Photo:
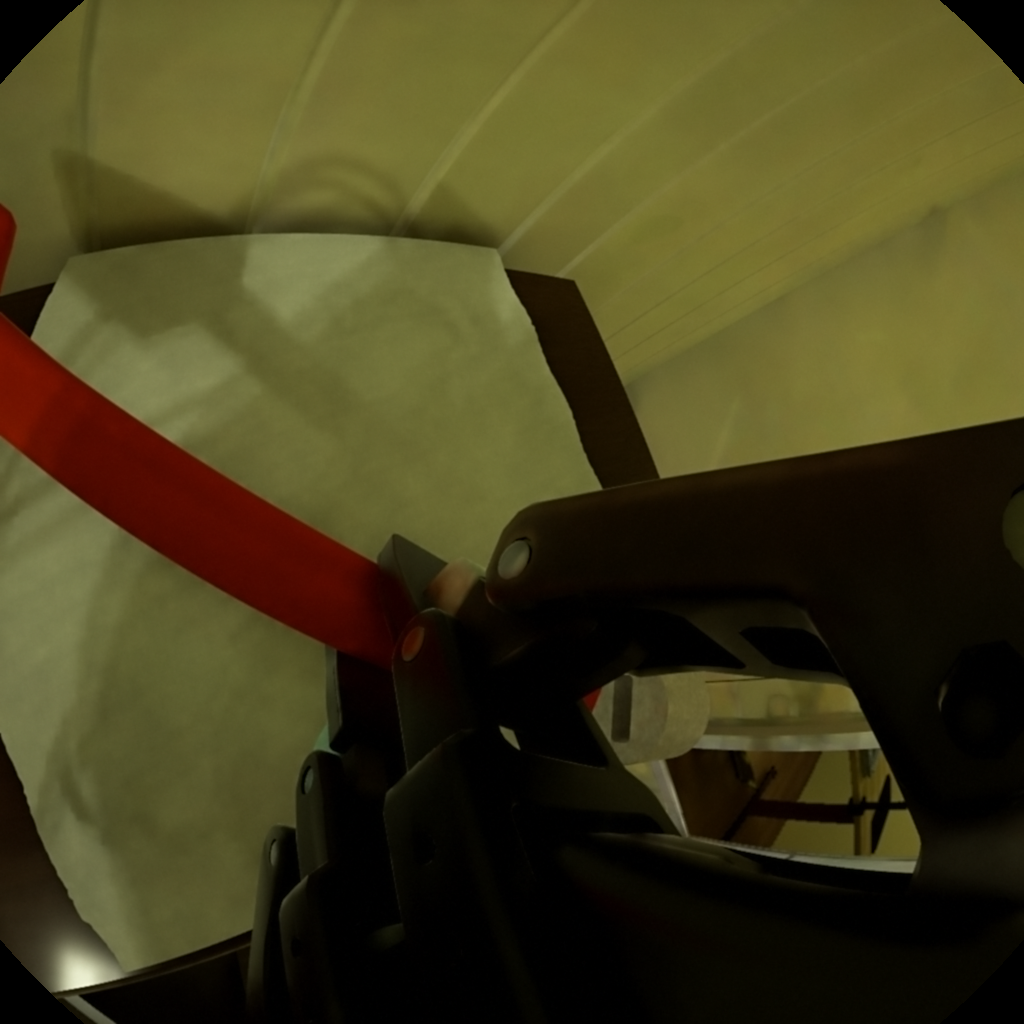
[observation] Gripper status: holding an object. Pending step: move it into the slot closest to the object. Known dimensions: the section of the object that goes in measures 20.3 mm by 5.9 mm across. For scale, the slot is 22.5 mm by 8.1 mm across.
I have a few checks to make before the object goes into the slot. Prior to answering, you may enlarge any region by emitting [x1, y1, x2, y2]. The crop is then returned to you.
[510, 620, 650, 760]
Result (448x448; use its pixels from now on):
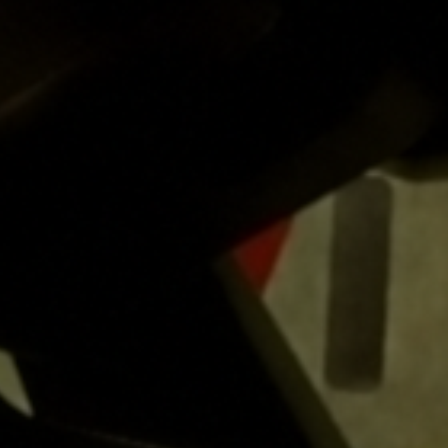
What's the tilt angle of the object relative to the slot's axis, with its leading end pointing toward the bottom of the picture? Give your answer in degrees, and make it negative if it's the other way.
12
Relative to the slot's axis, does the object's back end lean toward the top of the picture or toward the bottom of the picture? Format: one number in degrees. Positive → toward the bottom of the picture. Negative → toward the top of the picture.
-12
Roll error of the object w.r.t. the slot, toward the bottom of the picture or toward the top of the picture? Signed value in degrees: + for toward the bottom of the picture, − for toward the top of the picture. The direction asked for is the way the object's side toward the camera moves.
14
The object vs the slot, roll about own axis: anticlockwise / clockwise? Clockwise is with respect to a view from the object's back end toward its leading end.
Clockwise
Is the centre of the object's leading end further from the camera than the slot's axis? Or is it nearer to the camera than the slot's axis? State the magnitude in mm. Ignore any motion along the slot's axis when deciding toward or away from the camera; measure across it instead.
1 mm further
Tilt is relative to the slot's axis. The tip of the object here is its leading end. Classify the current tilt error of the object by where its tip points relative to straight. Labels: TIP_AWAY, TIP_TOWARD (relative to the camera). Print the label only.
TIP_AWAY
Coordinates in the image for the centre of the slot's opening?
[358, 284]
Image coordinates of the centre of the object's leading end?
[253, 274]
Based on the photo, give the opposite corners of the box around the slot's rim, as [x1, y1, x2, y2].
[322, 175, 393, 395]
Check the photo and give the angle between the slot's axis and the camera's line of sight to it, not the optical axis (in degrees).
41
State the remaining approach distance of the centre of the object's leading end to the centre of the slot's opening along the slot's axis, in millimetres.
15 mm
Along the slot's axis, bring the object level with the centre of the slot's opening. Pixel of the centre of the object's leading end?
[354, 274]
